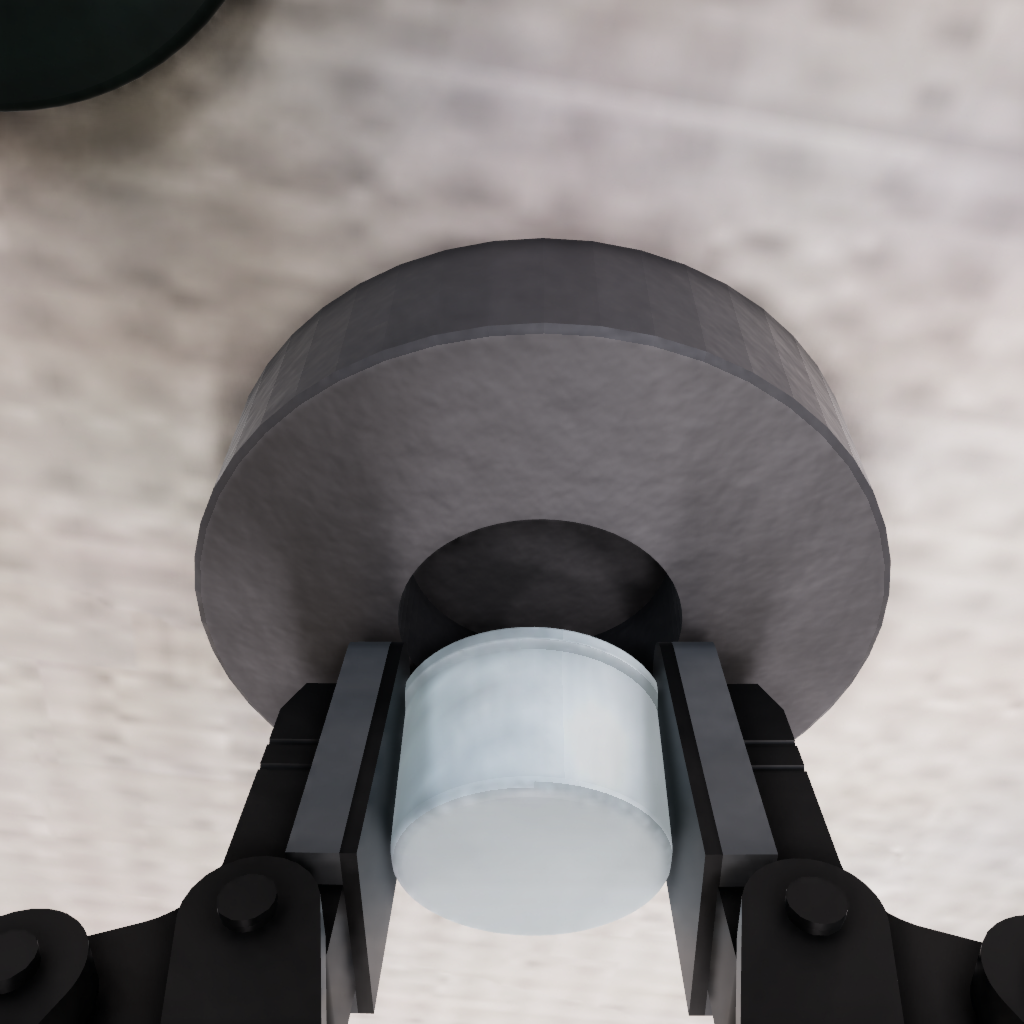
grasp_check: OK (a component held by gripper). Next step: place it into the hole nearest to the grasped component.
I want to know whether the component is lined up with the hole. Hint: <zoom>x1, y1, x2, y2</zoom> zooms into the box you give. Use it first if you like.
<zoom>280, 390, 810, 920</zoom>
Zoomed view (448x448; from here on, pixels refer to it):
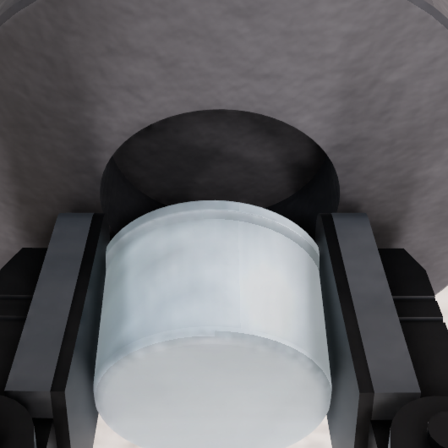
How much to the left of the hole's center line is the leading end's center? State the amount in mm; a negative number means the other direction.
+1.1
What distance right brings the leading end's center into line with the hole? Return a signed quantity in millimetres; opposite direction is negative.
+1.1
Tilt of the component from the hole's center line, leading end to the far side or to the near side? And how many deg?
0°
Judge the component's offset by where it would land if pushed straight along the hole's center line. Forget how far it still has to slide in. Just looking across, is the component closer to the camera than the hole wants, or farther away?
farther away
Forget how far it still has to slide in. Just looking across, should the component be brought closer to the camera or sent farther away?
closer
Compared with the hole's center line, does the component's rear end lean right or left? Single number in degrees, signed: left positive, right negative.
0
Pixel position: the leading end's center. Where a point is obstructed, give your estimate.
(212, 275)
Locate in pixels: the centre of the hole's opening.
(219, 200)
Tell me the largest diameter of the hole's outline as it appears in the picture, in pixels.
239 px
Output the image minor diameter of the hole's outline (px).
166 px
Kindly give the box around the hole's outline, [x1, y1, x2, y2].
[99, 109, 339, 275]
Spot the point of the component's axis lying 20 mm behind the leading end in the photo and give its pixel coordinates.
(212, 395)
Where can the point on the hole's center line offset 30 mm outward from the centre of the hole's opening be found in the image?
(220, 383)
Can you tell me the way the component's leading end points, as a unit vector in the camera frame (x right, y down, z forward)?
[0.02, -0.65, 0.76]
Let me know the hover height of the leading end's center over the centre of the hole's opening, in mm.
4.2 mm
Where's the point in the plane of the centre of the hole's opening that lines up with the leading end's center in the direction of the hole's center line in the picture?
(212, 254)
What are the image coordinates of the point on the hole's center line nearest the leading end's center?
(219, 221)
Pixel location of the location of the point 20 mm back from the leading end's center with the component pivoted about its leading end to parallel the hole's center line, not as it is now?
(212, 394)
